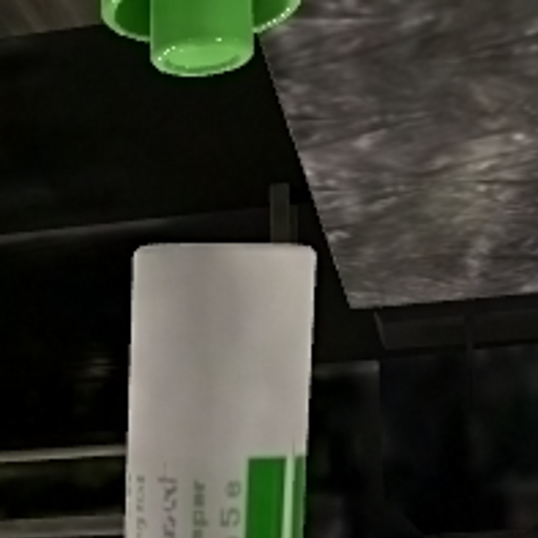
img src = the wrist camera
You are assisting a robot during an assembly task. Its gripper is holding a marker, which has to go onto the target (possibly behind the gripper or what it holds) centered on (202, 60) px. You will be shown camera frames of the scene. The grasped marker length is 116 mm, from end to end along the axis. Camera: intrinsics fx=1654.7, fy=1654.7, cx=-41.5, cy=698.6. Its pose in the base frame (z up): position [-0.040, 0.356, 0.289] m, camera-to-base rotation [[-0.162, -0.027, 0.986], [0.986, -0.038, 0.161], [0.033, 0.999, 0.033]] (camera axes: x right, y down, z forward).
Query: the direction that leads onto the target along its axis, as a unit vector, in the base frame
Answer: [0.00, 0.00, -1.00]
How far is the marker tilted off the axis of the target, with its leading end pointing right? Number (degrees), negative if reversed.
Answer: 4
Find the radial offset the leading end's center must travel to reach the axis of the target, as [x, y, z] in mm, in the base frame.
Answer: [2.1, -1.0, 0.0]
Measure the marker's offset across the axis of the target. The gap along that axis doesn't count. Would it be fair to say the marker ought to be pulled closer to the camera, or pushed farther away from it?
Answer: pushed
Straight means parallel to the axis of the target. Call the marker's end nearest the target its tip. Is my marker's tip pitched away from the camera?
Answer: No.
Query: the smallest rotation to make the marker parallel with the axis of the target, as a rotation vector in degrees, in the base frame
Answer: [0, -11, 0]
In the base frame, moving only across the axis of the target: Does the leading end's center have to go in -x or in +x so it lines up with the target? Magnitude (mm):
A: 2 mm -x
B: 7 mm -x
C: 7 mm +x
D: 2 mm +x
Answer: D
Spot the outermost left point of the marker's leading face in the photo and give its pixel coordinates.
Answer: [133, 246]
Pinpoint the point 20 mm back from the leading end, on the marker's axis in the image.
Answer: [215, 461]
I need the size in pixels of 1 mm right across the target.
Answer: 10.7
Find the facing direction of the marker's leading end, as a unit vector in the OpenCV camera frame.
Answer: [0.01, -0.98, -0.22]
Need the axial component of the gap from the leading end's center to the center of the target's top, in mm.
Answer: 18 mm
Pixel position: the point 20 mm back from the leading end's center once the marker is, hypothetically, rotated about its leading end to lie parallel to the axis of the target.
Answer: [230, 460]
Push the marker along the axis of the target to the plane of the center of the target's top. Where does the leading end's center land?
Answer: [218, 53]
